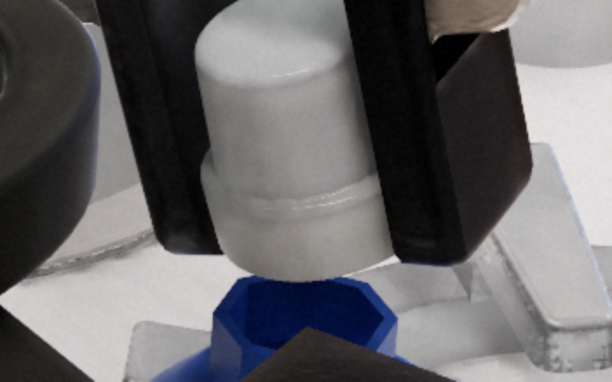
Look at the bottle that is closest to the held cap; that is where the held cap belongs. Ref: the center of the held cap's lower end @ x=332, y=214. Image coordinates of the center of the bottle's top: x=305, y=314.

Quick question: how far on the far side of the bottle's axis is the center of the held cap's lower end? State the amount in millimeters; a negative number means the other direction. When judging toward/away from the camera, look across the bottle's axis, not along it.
-0.2
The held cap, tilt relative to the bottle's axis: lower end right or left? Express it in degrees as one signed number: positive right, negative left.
16
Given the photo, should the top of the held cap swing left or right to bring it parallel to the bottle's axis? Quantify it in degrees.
16 deg right
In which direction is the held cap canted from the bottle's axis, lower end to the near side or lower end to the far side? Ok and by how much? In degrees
4 deg to the far side
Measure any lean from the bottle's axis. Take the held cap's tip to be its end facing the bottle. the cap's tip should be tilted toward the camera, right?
yes
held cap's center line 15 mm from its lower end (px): x=301, y=97
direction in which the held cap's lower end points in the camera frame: [0.22, 0.84, 0.50]
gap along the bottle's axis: 12.9 mm
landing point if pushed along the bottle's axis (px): x=325, y=317
